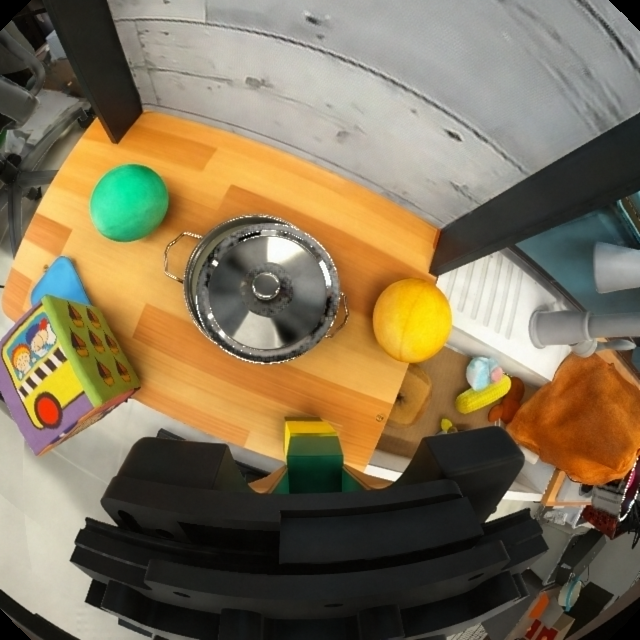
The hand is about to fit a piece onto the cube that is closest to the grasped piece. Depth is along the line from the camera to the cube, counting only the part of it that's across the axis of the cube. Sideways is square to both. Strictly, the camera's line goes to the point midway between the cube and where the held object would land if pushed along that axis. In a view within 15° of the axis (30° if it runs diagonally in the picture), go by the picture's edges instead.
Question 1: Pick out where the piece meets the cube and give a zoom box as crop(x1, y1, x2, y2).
crop(260, 410, 360, 510)
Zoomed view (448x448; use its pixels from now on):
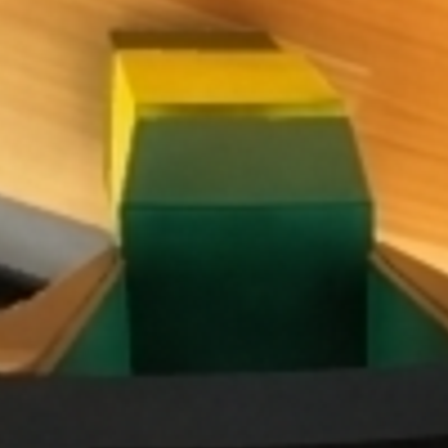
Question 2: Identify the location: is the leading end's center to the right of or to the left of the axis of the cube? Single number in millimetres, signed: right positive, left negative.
0.1
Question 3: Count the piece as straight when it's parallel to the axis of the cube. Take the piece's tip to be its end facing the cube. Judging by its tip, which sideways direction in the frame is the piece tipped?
Right
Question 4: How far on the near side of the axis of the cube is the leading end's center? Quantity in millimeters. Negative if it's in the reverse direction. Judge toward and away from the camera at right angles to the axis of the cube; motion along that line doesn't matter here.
0.1
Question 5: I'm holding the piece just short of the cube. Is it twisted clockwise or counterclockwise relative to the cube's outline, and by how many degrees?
Counterclockwise, 3 degrees.
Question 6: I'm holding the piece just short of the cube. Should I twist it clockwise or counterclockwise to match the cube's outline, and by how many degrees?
Clockwise, 3 degrees.
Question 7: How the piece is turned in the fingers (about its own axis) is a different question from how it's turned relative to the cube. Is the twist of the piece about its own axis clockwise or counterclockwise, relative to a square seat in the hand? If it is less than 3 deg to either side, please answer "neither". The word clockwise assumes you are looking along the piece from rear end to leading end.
neither
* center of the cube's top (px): [237, 202]
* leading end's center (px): [242, 212]
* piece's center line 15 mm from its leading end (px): [245, 261]
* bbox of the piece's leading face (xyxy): [132, 113, 352, 303]
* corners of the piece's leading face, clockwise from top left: [132, 114], [352, 113], [348, 301], [138, 303]
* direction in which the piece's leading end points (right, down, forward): [-0.04, 0.02, 1.00]
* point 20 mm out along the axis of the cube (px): [265, 259]
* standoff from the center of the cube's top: 4.3 mm
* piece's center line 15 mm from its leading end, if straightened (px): [264, 256]
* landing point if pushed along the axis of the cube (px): [237, 201]
